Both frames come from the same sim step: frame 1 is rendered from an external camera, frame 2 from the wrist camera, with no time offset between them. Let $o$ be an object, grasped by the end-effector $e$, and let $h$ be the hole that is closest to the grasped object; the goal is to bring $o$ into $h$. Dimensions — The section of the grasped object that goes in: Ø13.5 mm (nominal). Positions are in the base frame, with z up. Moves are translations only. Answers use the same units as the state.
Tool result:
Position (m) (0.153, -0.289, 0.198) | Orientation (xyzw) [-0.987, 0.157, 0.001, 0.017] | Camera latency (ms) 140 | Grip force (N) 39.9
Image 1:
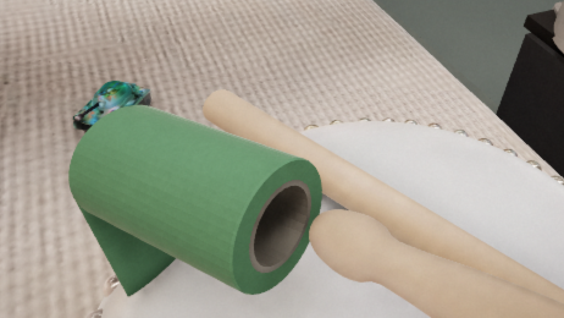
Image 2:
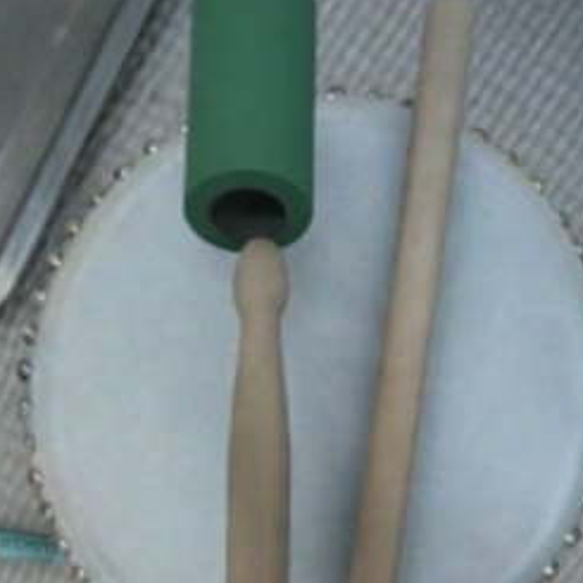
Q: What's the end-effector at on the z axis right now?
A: 0.198 m
